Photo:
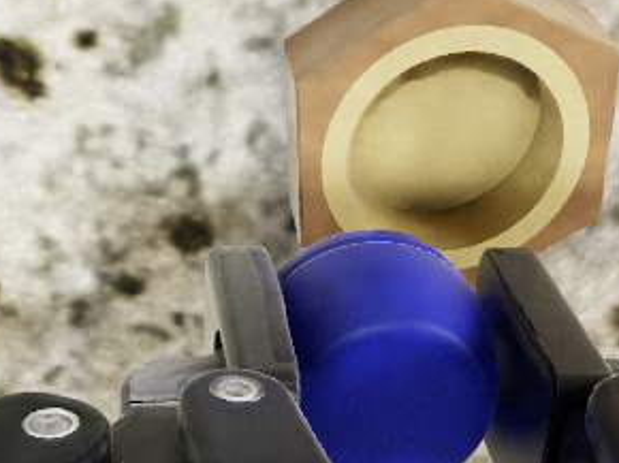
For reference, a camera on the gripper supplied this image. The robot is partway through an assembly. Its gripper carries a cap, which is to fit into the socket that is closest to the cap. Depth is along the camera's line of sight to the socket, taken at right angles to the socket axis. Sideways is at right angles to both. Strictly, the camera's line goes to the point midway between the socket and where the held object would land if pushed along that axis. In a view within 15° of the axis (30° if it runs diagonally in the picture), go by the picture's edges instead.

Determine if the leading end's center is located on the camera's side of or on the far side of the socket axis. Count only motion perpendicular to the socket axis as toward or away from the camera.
far side

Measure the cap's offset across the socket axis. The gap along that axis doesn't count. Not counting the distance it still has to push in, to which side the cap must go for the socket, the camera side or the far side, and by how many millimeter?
To the camera side, 2.2 mm.

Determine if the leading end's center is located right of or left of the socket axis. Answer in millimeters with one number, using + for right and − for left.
-20.6

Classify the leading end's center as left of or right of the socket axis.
left

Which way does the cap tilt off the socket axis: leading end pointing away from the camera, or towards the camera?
away

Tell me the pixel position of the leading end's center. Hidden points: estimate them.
(359, 325)

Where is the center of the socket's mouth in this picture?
(454, 156)

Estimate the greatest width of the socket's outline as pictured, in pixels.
227

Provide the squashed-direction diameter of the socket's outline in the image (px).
189

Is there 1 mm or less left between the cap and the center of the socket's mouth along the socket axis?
no

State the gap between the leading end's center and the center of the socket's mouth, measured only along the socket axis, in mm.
30.8

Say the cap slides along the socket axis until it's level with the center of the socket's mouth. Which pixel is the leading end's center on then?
(330, 218)
